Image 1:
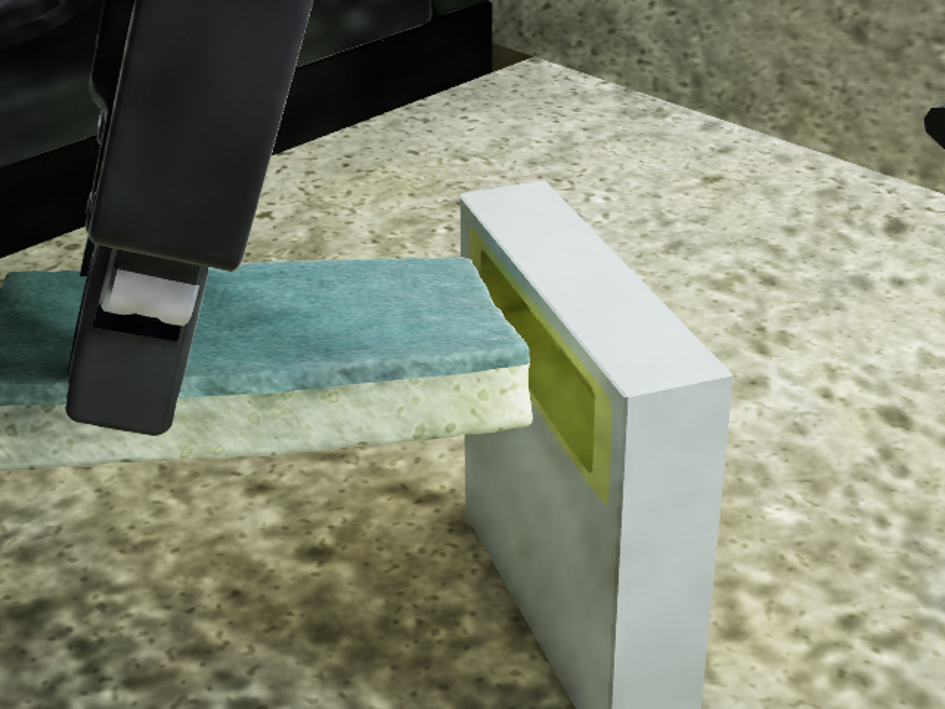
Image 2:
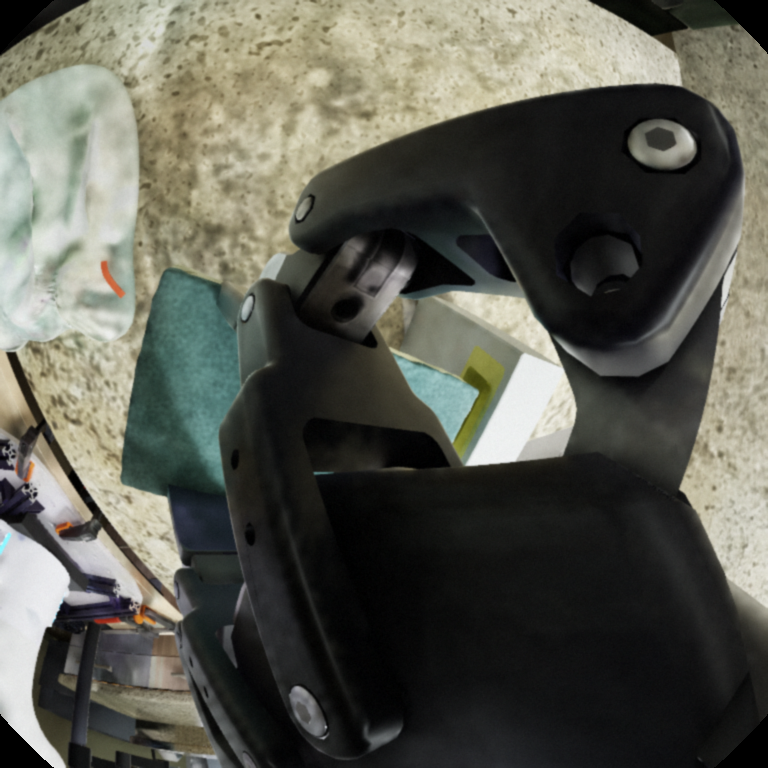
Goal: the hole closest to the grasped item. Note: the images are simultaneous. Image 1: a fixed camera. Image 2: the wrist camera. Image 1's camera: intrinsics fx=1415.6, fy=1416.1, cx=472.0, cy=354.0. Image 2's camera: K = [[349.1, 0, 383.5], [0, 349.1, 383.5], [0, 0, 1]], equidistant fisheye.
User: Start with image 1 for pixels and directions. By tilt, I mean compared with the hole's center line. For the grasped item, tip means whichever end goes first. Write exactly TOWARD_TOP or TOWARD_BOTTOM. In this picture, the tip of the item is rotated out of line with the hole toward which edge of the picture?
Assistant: TOWARD_BOTTOM
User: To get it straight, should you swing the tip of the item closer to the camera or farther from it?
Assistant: farther
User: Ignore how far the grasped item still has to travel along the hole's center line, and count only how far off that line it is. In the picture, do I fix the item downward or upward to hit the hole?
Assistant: Fix it downward in the picture.
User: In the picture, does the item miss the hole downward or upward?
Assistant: It misses upward in the picture.
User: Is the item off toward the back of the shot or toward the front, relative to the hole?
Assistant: Toward the front
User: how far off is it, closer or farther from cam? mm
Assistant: closer, 5 mm
